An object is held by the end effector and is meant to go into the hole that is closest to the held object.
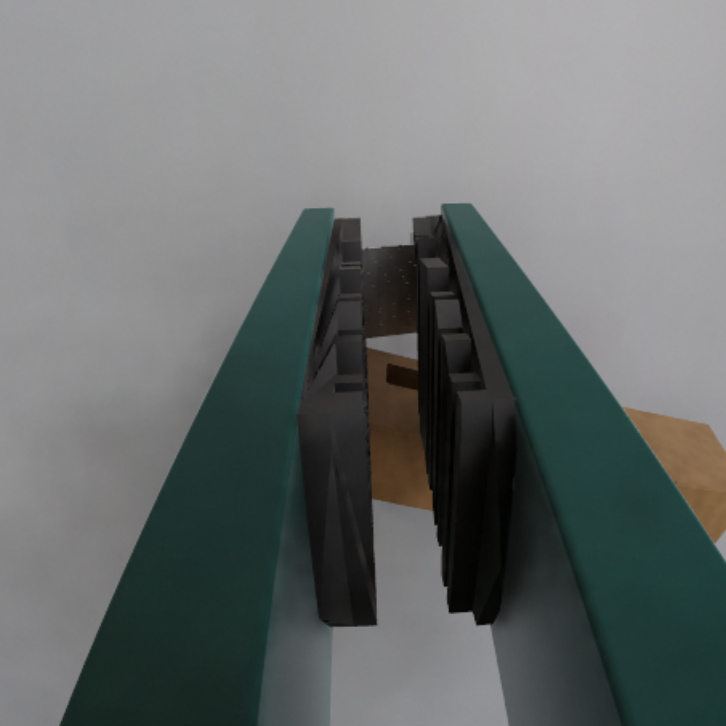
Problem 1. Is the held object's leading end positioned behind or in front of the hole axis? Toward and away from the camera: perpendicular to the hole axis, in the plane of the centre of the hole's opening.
in front
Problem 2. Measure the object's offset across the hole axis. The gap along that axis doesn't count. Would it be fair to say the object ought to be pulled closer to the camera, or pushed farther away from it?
pushed
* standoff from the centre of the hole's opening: 7.9 mm
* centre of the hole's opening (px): [417, 380]
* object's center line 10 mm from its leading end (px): [384, 264]
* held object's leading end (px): [386, 327]
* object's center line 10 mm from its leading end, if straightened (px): [405, 266]
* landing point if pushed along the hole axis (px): [372, 372]
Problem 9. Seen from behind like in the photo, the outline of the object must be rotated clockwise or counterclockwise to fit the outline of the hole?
clockwise
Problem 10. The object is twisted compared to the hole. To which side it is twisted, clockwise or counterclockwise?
Counterclockwise
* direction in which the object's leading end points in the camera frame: [0.02, 0.91, 0.42]
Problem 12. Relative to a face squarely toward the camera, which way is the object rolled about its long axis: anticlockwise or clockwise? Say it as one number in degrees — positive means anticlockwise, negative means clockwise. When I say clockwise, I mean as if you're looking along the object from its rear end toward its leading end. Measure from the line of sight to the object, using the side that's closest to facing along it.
10
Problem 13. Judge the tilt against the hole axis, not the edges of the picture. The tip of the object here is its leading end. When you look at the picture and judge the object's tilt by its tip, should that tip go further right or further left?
The tip should go further left.
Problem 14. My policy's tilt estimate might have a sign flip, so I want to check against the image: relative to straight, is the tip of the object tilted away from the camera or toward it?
The tip is tilted away from the camera.
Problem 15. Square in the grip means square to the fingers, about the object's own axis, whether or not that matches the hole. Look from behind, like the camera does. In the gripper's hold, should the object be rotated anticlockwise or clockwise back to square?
It should be rotated clockwise by 9 degrees.
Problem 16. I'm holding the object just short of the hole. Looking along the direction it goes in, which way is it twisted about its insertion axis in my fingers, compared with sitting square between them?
Counterclockwise
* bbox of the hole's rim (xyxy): [386, 363, 449, 397]
